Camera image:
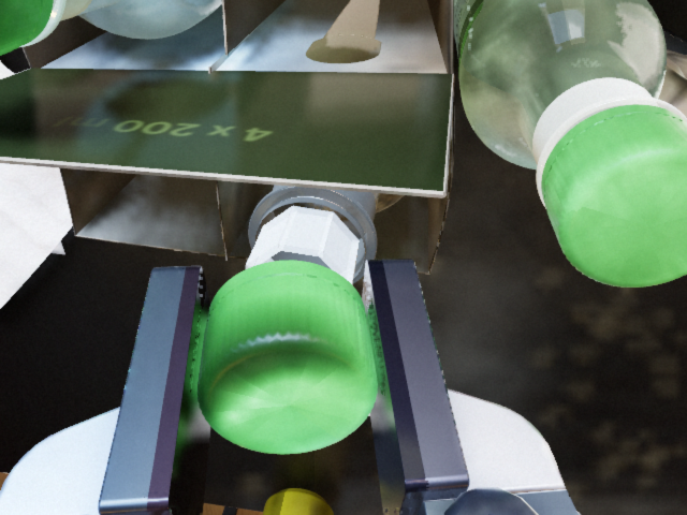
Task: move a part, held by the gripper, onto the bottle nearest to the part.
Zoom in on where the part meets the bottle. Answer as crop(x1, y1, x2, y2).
crop(190, 170, 440, 420)
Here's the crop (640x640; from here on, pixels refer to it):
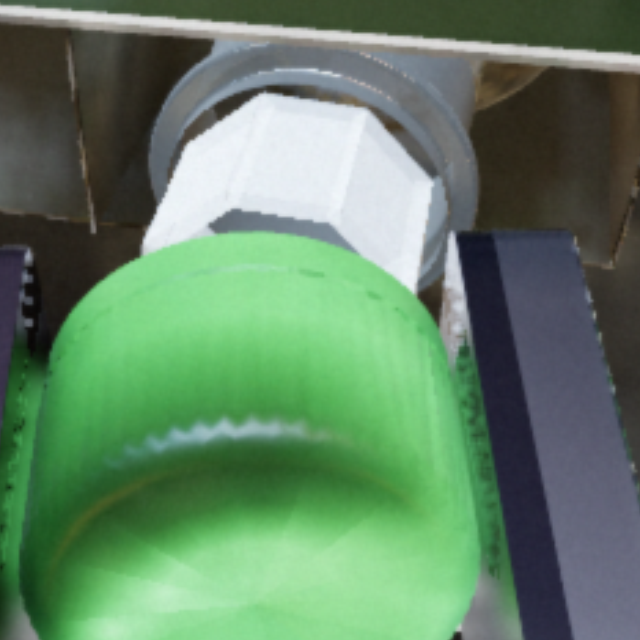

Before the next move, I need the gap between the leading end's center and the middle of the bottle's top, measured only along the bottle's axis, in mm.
10.2 mm

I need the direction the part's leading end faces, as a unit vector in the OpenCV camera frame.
[-0.09, -0.58, 0.81]

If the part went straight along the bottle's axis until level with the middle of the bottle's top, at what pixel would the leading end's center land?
(281, 293)

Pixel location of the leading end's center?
(250, 391)

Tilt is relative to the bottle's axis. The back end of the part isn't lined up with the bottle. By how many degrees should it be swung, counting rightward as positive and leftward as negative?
-12.2°

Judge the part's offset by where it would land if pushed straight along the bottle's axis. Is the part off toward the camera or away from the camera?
toward the camera

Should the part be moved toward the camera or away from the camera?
away from the camera

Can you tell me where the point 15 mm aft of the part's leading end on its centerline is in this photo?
(253, 574)

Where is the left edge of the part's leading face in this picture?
(48, 360)

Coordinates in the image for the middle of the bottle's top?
(274, 309)

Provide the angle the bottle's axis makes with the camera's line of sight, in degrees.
40.9 degrees
